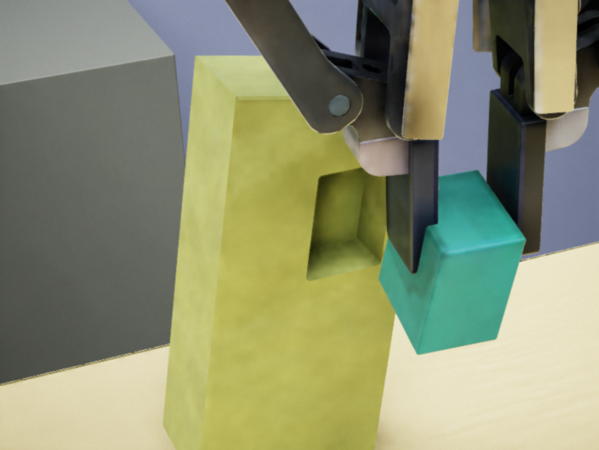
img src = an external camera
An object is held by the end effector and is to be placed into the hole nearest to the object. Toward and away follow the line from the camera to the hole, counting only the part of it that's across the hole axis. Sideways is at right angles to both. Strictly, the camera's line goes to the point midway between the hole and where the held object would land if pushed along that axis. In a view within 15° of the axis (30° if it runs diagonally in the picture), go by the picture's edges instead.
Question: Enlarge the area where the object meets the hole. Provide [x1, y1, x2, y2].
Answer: [229, 0, 599, 370]
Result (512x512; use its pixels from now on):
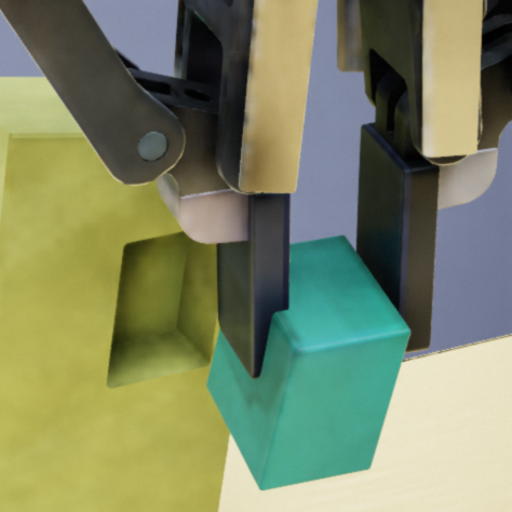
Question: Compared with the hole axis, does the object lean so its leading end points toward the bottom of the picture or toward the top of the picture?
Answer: up
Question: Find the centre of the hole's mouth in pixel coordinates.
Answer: [167, 306]
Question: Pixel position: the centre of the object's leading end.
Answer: [273, 310]
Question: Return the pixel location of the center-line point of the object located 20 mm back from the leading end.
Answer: [311, 370]
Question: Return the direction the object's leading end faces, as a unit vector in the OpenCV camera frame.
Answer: [-0.27, -0.55, 0.79]
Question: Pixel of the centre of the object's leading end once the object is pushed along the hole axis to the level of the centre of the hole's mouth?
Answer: [205, 248]
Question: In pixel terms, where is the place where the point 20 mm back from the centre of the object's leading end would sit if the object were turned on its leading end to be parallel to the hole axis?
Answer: [321, 353]
